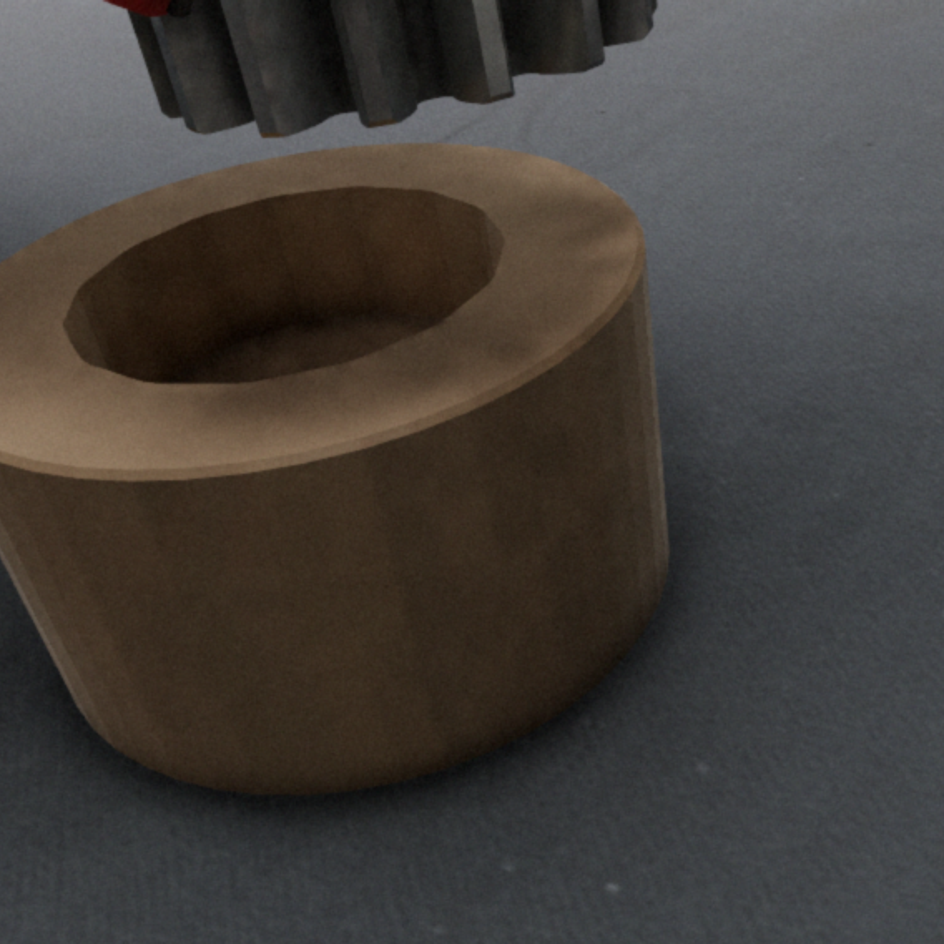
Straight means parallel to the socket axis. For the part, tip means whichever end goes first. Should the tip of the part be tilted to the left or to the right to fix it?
The tip should be tilted to the left.
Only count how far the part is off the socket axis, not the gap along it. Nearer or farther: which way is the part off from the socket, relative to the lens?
Nearer
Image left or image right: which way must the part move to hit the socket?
Image left
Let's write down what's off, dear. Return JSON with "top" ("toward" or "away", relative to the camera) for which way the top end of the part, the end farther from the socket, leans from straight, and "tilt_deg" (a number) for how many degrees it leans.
{"top": "away", "tilt_deg": 4}
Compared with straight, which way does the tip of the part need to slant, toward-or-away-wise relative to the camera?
Away from the camera
